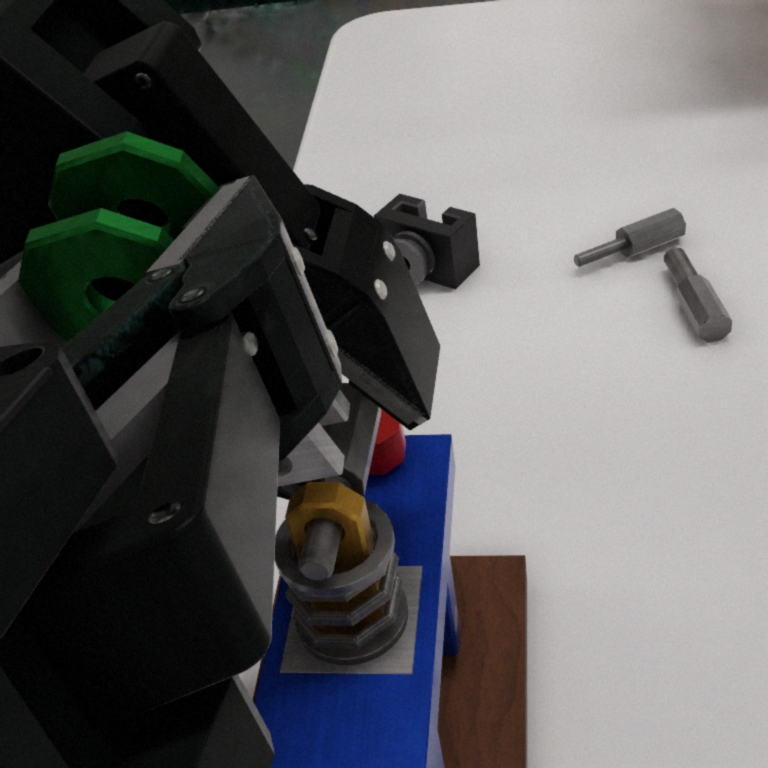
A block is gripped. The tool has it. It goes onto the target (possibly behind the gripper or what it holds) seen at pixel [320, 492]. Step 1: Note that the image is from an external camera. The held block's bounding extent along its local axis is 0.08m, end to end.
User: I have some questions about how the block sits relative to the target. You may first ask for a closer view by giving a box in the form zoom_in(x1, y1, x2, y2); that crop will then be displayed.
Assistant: zoom_in(200, 410, 380, 590)
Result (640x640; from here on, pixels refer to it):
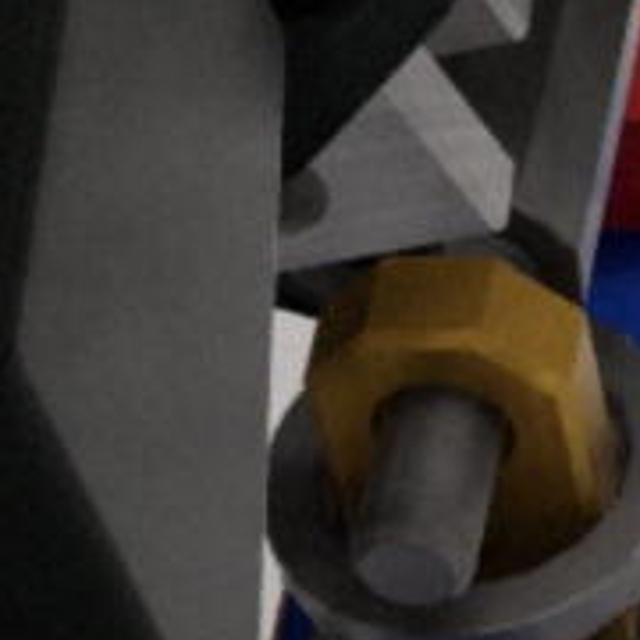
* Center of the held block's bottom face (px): (336, 139)
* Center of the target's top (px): (427, 292)
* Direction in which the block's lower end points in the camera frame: [0.39, 0.59, 0.70]
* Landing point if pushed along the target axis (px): (381, 311)
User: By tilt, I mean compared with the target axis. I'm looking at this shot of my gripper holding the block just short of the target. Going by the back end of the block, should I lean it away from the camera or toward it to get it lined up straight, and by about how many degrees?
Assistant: Away from the camera, 5°
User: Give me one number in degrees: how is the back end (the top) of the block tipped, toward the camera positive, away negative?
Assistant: +5°
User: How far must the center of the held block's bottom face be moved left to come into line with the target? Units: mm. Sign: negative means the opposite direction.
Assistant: -3.2
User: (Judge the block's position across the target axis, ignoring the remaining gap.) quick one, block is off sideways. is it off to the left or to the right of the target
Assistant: to the left
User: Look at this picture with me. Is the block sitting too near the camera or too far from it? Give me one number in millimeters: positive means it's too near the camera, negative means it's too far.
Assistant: +0.6 mm
